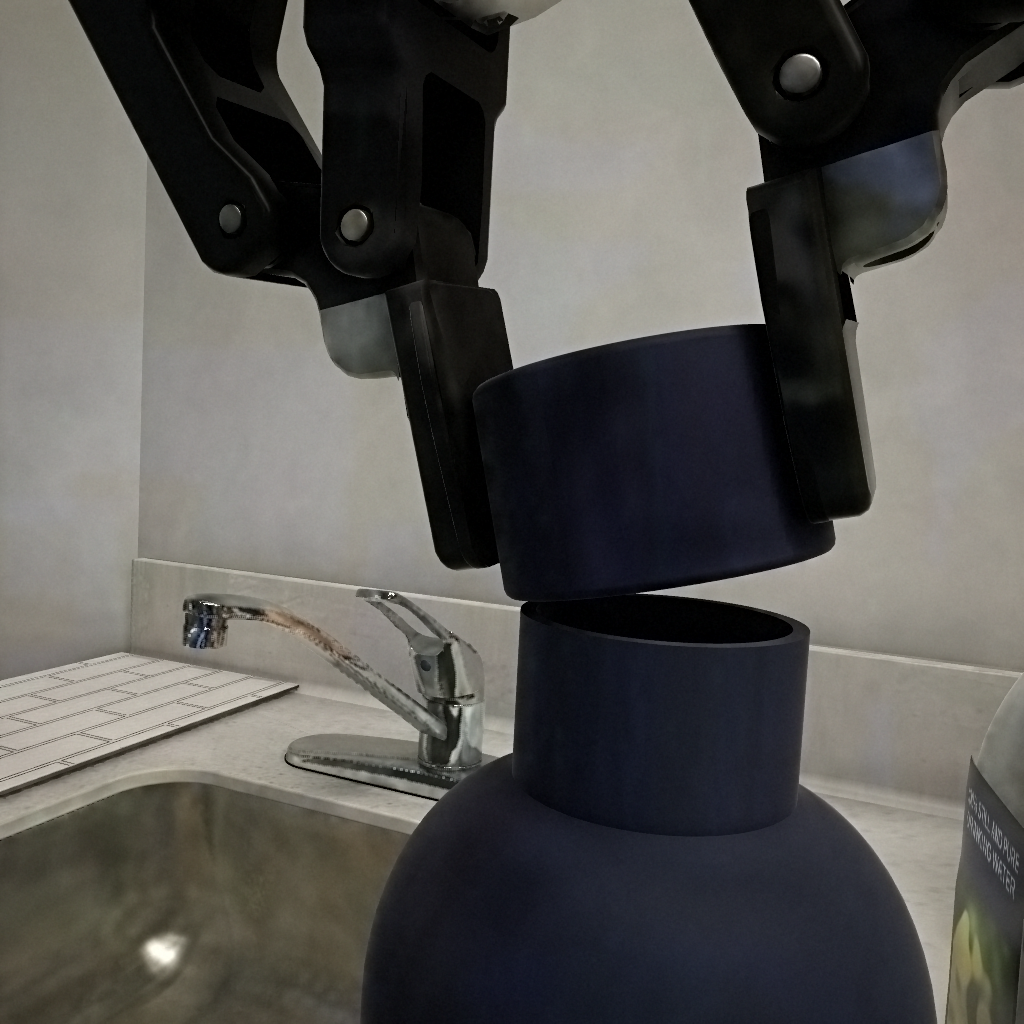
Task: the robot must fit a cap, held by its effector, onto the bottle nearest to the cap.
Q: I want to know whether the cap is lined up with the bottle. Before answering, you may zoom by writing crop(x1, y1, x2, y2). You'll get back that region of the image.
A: crop(440, 250, 910, 720)
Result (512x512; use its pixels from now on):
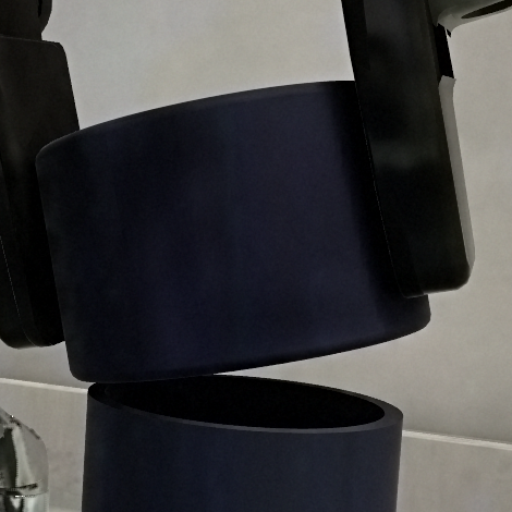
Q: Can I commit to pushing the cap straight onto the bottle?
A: No. Tilt the cap's upper end 13 deg to the right, pivoting on its lower end. Move the cap 1.8 mm toward the viewer. Then guide it straight on.
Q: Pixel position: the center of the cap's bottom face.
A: (246, 350)
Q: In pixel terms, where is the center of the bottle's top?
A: (241, 398)
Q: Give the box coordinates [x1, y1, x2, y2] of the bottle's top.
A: [86, 373, 402, 432]
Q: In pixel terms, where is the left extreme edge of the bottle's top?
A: (87, 386)
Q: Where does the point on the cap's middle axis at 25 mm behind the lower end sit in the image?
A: (212, 143)
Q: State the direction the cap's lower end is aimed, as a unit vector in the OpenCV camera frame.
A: [0.17, 0.99, 0.00]
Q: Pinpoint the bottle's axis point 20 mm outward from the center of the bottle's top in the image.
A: (252, 229)
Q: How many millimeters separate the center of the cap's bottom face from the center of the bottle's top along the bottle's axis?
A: 5.5 mm
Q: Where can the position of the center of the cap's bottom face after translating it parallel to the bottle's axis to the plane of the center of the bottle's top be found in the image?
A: (244, 396)
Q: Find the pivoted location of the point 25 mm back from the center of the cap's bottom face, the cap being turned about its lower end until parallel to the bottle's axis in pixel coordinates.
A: (260, 139)
